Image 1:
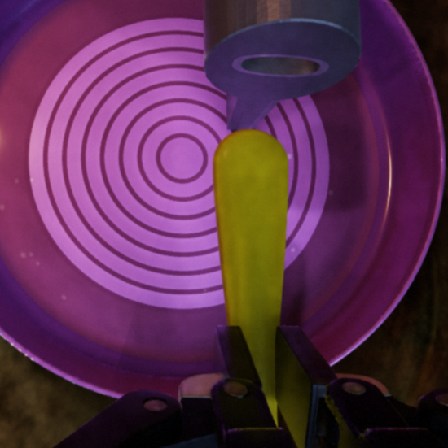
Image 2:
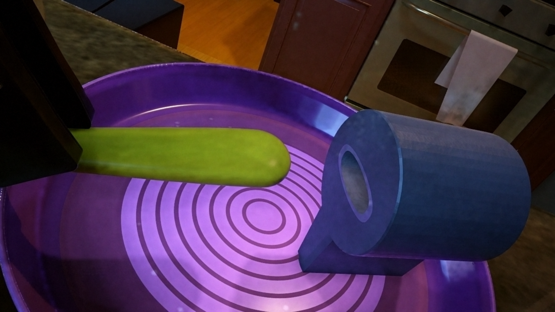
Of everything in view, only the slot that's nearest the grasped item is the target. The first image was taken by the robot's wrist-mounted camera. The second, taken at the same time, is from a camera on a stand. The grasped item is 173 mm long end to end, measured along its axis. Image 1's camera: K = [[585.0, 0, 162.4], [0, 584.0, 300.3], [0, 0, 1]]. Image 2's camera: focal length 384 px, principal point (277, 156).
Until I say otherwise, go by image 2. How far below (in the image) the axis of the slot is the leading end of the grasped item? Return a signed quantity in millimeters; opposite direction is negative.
-4.4
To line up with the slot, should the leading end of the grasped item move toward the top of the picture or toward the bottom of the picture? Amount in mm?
Down, 4.4 mm
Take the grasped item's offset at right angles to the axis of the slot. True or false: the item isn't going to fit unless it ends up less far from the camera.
True
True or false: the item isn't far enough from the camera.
False
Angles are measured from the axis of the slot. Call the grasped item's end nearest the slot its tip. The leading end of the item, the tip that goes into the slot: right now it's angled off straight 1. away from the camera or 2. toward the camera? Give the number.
2
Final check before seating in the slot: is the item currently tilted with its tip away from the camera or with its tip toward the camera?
It is tilted with its tip 3° toward the camera.
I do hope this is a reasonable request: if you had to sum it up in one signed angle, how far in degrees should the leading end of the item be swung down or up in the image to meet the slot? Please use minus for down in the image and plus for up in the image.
-5°
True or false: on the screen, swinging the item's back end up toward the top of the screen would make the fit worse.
False
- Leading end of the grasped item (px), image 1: (249, 129)
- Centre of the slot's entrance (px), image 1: (280, 66)
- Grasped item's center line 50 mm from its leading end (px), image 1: (251, 295)
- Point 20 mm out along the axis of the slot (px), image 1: (282, 129)
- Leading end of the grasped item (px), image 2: (289, 158)
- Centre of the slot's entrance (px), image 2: (353, 180)
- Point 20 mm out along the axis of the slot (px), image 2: (296, 173)
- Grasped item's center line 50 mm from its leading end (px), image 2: (124, 150)
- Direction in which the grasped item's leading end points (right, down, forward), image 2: [0.96, 0.05, 0.28]
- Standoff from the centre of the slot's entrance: 19.5 mm
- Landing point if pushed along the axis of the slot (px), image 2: (342, 165)
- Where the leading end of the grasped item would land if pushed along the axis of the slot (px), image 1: (248, 68)
